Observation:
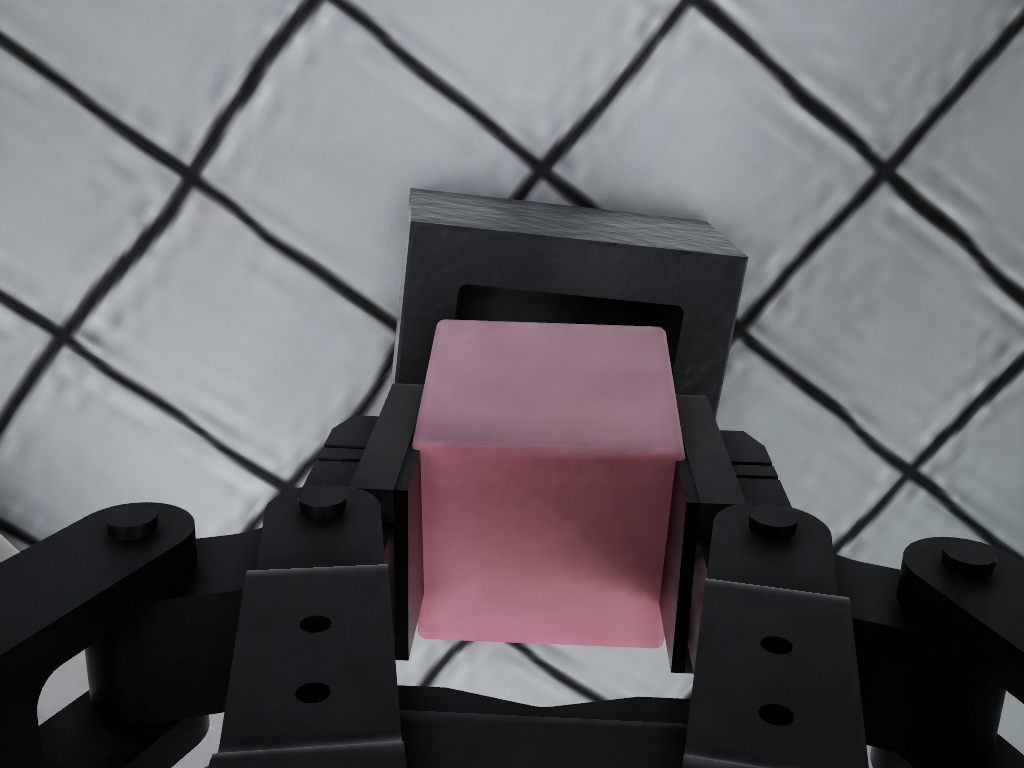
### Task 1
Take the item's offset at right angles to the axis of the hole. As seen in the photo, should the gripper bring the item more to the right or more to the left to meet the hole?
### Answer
It should bring it more to the right.

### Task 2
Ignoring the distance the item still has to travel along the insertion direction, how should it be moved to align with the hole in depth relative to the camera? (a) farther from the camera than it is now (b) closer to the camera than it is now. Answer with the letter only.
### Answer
a

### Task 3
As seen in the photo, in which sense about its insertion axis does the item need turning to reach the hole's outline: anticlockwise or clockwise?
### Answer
clockwise

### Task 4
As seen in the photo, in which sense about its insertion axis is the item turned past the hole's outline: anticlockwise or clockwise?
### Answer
anticlockwise

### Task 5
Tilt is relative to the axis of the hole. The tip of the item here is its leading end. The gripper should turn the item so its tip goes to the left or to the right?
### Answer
So the tip goes to the left.

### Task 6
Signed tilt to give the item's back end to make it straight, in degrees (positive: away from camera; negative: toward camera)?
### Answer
-8.1°
